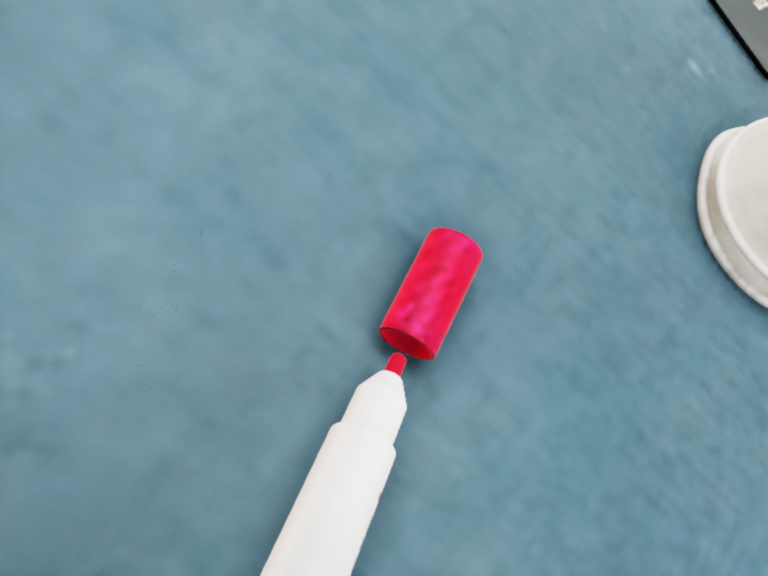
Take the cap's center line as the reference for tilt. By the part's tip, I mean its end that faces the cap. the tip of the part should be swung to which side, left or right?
right

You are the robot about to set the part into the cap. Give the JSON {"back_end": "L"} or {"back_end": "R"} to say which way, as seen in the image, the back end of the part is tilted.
{"back_end": "R"}

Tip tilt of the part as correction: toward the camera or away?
As correction, the tip should be tilted 20° toward the camera.

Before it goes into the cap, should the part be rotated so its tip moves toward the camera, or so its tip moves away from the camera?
It should be rotated so its tip moves toward the camera.

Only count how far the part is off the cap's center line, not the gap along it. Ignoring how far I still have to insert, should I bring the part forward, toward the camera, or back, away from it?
I should bring it back.

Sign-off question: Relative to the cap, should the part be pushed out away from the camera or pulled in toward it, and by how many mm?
Out away from the camera, 6.4 mm
